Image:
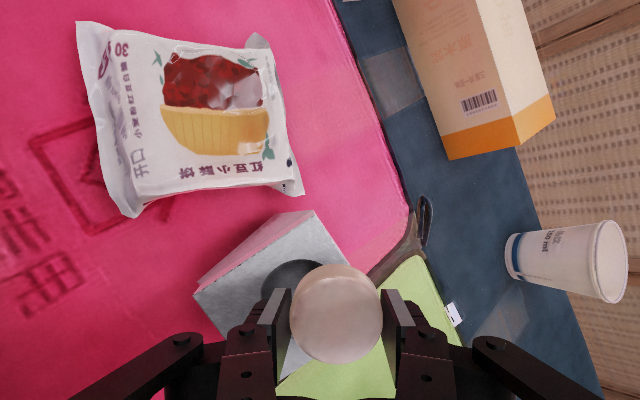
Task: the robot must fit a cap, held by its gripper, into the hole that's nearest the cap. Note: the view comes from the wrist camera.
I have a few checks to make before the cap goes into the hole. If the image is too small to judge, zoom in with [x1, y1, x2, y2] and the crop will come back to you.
[170, 140, 430, 400]
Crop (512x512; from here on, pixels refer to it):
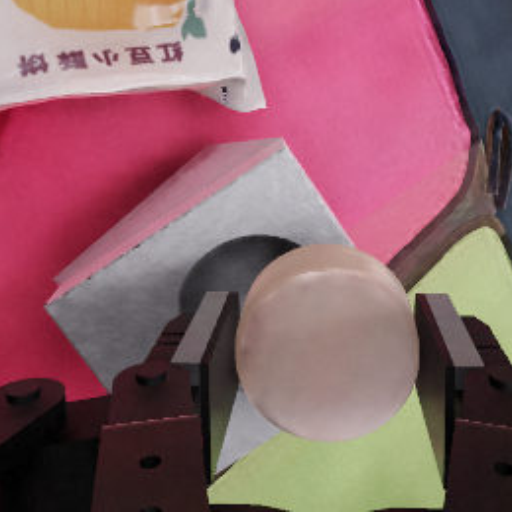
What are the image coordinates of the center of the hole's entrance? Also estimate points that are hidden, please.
(258, 314)
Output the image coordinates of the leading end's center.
(327, 326)
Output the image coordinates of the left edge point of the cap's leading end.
(242, 336)
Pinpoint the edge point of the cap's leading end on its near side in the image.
(314, 243)
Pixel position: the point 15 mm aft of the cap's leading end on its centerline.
(326, 355)
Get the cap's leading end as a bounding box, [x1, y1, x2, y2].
[242, 243, 413, 407]
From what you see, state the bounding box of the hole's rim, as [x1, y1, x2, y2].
[175, 234, 339, 392]
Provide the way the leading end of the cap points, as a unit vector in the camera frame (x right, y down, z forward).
[0.06, -0.11, 0.99]
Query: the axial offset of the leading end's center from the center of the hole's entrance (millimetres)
14.3 mm
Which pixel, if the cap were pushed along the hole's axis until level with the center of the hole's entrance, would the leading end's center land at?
(320, 303)
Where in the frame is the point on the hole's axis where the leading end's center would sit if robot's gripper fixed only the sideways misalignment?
(259, 338)
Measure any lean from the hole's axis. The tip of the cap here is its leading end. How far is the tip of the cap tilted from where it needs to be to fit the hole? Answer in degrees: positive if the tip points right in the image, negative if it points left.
+7°
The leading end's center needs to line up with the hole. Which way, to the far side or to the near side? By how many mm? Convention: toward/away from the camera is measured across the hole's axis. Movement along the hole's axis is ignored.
far side, 0.1 mm
